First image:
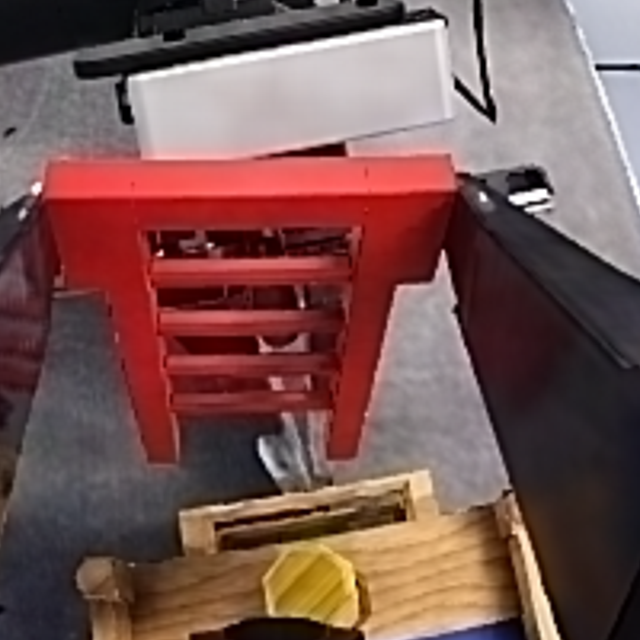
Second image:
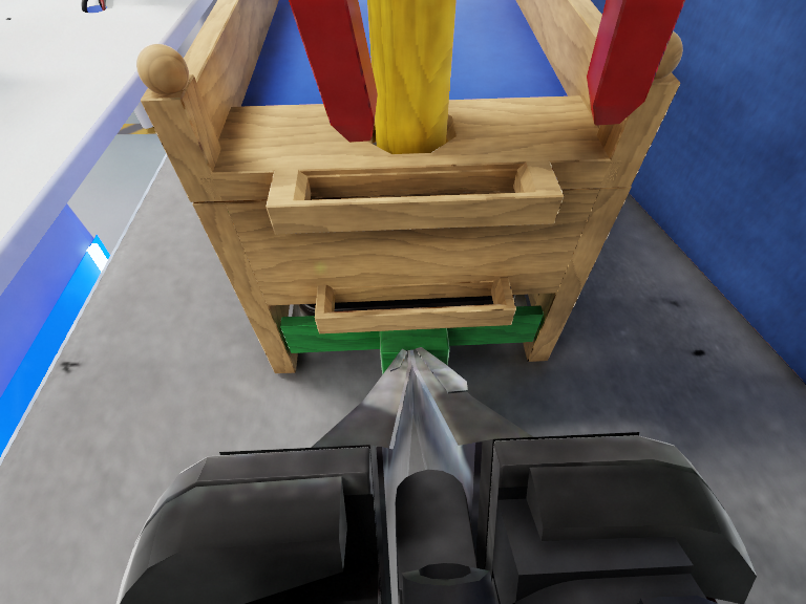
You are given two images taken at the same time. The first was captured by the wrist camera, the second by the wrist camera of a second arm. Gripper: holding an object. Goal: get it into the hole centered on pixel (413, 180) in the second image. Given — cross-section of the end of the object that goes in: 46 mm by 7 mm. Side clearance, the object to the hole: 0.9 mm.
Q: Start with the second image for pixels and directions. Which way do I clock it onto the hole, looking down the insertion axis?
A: Counterclockwise
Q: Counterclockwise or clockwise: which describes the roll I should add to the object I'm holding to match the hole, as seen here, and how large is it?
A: Counterclockwise, 6°.
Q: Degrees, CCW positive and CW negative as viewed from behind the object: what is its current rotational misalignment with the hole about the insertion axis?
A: -6°
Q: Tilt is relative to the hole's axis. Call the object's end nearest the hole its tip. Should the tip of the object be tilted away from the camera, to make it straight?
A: No
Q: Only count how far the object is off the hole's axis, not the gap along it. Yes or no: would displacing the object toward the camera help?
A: No
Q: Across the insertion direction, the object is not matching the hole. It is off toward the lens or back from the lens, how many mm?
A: Toward the lens, 12 mm.
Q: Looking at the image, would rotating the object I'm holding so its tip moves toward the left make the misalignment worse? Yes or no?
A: No
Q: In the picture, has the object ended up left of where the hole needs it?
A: No
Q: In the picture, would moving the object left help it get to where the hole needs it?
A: Yes
